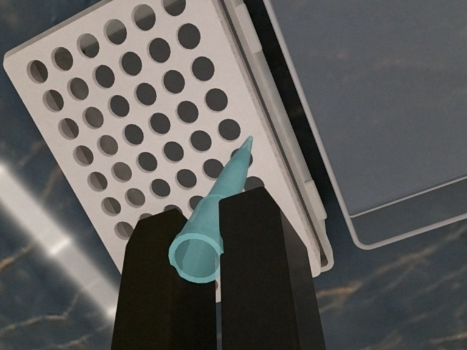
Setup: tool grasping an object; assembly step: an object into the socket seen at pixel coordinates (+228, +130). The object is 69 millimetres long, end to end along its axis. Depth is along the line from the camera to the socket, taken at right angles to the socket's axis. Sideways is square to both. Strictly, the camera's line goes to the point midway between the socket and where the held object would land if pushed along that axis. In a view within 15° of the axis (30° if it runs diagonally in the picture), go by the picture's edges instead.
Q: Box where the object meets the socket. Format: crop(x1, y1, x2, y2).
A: crop(200, 90, 320, 210)
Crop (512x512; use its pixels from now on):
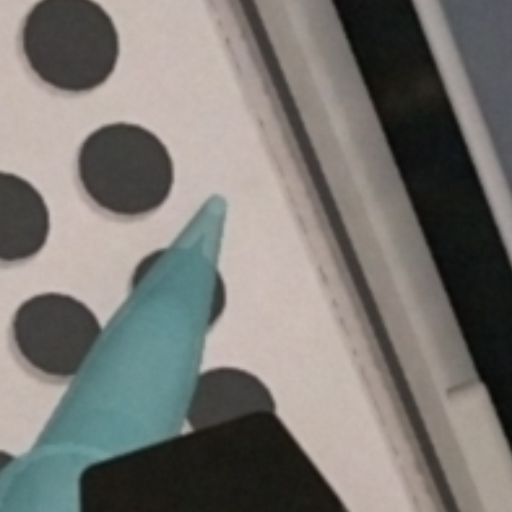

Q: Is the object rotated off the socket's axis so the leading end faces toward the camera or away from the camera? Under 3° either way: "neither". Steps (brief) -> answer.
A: Leading end at [216, 204]
50 mm back along its center line: [84, 492]
If it were straight, that would be at [88, 472]
The difference has a component of 18.9 px away from the camera
At about 18.75 px/mm, that's 18.9 / 18.75 = 1.0 mm
Its back end leans asin(1.0 / 50) = 1° that way, so its leading end points toward the camera
=> neither
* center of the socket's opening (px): [123, 173]
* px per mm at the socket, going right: 13.1
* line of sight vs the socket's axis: 17°
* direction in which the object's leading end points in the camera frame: [0.17, -0.36, 0.92]
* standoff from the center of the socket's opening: 2.2 mm
